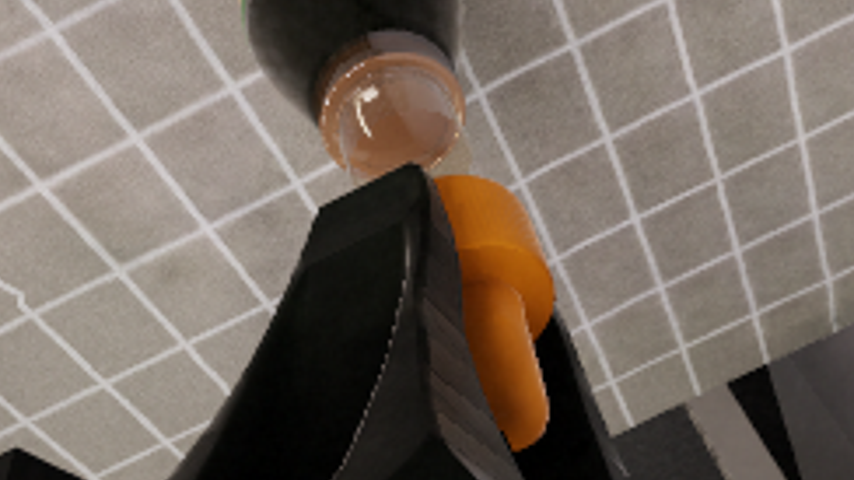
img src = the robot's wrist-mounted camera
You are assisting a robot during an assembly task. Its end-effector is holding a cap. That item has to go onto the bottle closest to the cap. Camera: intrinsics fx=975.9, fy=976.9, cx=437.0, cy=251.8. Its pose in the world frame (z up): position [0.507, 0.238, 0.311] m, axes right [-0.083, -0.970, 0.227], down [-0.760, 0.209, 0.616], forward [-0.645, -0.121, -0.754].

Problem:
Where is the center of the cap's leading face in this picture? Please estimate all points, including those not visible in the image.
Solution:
(443, 246)

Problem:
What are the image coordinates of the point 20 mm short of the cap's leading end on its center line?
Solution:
(473, 322)

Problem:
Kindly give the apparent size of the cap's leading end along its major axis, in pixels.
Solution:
179

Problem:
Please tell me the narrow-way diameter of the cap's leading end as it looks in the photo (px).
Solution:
134

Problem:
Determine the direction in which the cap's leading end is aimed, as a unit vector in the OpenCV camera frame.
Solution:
[-0.24, -0.62, 0.75]

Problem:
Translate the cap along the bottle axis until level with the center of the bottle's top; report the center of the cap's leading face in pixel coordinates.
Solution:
(395, 120)

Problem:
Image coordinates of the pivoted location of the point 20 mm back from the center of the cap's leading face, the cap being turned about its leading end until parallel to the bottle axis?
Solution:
(472, 322)

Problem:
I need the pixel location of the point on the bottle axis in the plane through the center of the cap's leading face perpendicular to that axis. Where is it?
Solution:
(444, 254)

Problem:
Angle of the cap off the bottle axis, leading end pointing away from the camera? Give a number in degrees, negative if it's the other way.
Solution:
0

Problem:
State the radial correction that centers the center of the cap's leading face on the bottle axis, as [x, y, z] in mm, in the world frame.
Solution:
[-1.9, 0.0, 0.0]

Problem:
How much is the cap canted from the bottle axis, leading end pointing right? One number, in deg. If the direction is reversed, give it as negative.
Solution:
-1

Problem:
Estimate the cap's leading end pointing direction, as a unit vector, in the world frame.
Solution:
[0.01, 0.01, -1.00]
